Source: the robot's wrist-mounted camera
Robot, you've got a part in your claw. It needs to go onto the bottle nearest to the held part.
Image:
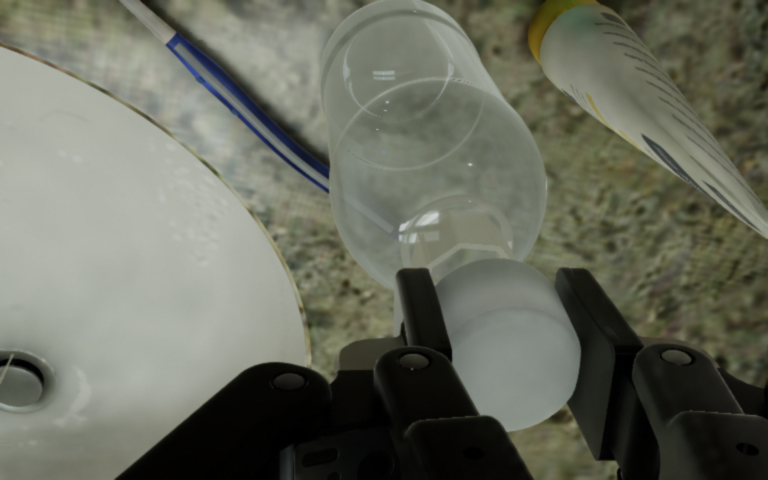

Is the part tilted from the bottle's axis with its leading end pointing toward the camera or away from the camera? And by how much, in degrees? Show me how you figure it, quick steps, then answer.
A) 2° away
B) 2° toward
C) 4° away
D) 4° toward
Leading end at (490, 320)
10 mm back along its center line: (499, 347)
If it were straight, that would be at (500, 350)
The difference has a component of 2.8 px toward the camera
At about 4.1 px/mm, that's 2.8 / 4.1 = 0.7 mm
Its tail end leans asin(0.7 / 10) = 4° that way, so its leading end points away from the camera
Answer: C
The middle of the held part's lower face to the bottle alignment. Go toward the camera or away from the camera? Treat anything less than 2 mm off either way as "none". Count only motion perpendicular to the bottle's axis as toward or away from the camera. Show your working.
Leading end at (490, 320), bottle at (470, 286)
Gap along the axis ≈ 20.6 mm
Pushed straight on, it lands at (472, 268)
Its miss has a component of 16.4 px toward the camera
Scale that way ≈ 3.69 px/mm
Offset = 16.4 / 3.69 = 4.4 mm
Answer: away
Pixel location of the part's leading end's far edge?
(508, 376)
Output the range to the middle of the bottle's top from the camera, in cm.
19.0 cm
